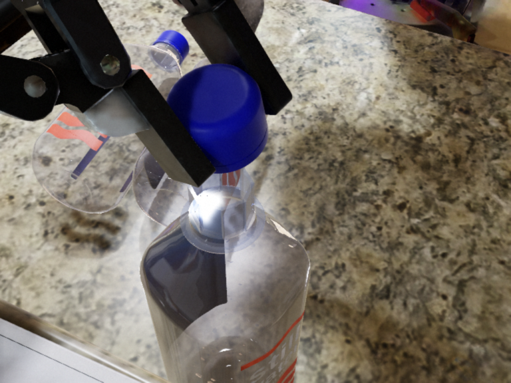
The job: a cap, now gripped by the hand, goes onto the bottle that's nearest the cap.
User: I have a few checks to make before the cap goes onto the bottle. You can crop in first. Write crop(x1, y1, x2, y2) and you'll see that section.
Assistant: crop(110, 50, 310, 250)
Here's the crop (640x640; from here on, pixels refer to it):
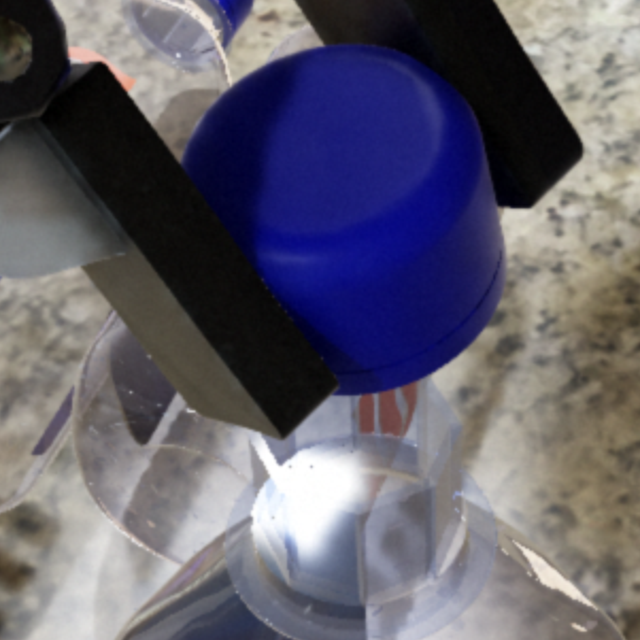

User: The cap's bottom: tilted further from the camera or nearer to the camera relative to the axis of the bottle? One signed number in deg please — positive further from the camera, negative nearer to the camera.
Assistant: 8

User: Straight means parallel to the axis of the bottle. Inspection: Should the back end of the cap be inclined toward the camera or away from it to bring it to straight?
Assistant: The back end should be inclined 8° away from the camera.

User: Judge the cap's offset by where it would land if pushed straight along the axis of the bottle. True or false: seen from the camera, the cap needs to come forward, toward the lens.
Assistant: False

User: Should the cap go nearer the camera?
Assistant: No

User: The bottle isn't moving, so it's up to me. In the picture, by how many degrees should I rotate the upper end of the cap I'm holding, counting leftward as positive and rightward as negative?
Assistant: -10°

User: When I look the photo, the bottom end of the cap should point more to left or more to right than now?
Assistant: left

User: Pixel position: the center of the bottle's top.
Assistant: (355, 430)

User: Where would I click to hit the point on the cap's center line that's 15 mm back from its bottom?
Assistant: (333, 181)

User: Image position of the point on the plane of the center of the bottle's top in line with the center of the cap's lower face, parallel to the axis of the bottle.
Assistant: (372, 435)
